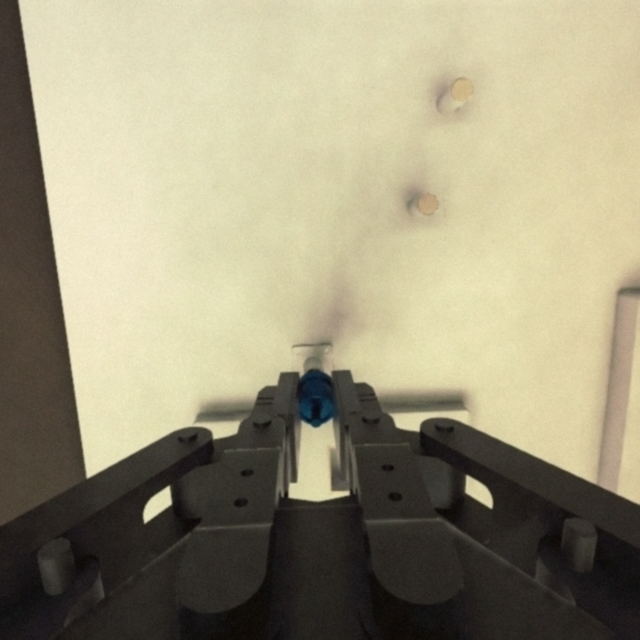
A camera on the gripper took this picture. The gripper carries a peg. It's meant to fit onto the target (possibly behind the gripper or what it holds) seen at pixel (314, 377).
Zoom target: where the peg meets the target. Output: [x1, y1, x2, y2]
[260, 330, 360, 430]
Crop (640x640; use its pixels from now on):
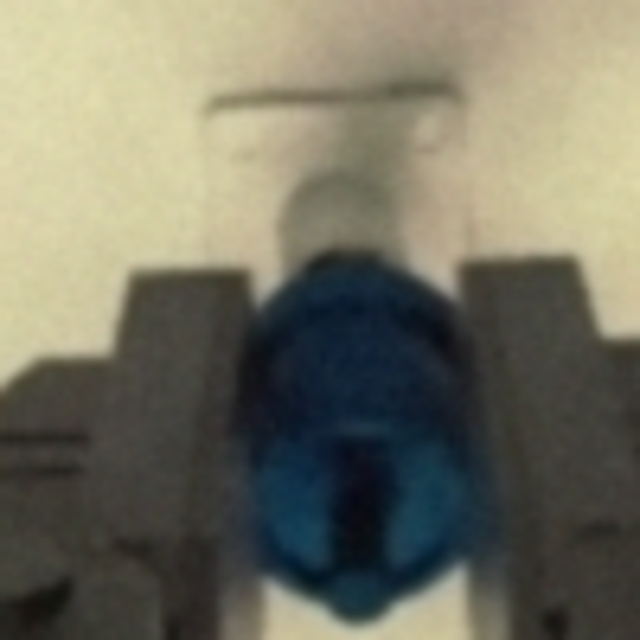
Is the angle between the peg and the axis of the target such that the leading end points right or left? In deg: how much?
3 deg right
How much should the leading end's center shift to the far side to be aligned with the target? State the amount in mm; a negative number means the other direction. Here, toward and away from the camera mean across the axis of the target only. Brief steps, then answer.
Leading end at (358, 354), target at (350, 306)
Gap along the axis ≈ 3.1 mm
Pushed straight on, it lands at (357, 337)
Its miss has a component of 31.0 px to the far side
Scale that way ≈ 15.76 px/mm
Offset = 31.0 / 15.76 = 2.0 mm
=> -2.0
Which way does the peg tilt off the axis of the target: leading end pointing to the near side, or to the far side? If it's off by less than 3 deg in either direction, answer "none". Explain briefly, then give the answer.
If it were straight, the peg would be seen about 20° from end-on
It's seen about 36° from end-on
Its back end leans 36 - 20 = 16° to the far side, so its leading end points to the near side
=> near side
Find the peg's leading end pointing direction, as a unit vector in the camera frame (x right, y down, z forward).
[-0.02, -0.46, 0.89]
